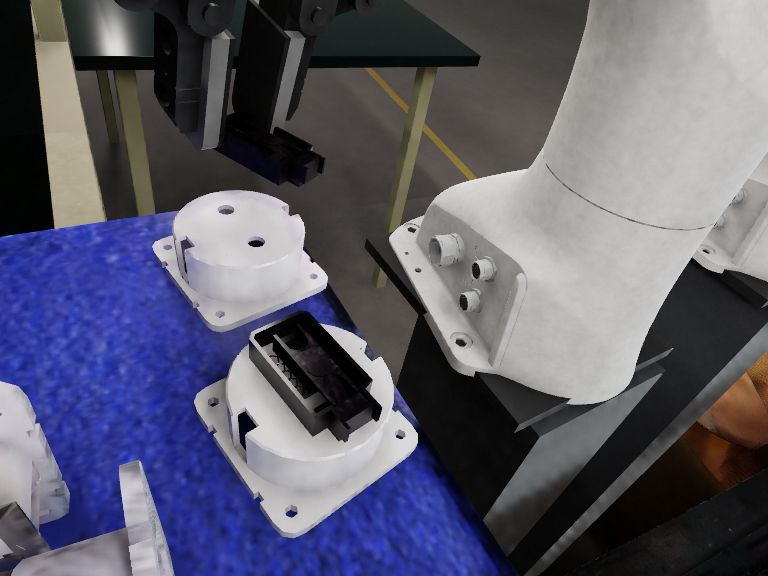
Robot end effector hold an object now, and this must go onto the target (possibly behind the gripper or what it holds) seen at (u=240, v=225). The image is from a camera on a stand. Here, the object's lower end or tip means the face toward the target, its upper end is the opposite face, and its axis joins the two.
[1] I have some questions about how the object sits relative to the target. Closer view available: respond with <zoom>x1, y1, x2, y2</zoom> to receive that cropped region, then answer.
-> <zoom>140, 40, 470, 370</zoom>
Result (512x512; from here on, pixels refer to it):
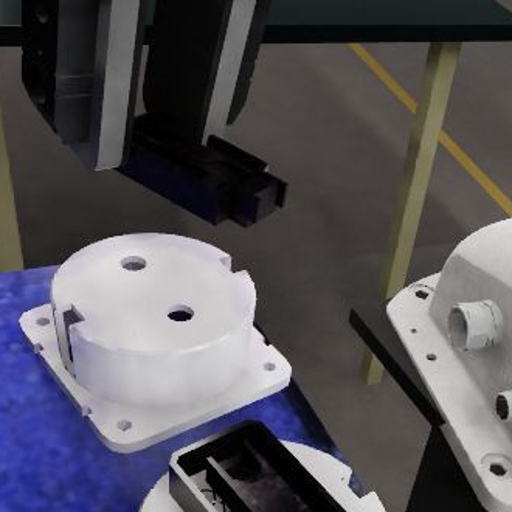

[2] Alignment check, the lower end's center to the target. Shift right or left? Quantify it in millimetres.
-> left, 7.4 mm

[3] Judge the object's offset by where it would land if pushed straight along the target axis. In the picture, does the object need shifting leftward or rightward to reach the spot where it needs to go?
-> It needs shifting leftward.

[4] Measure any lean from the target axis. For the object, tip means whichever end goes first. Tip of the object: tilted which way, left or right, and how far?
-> 4° to the left

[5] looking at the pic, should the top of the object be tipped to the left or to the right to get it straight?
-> left

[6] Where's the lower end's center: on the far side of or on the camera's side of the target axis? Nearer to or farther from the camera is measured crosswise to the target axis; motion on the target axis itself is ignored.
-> far side

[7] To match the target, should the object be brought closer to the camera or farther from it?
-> Closer
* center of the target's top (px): [156, 287]
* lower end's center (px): [193, 184]
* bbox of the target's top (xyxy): [50, 232, 256, 352]
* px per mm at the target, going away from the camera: 2.9
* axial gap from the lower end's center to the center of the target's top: 18.0 mm
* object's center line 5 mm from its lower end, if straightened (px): [194, 162]
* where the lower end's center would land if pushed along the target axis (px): [192, 256]
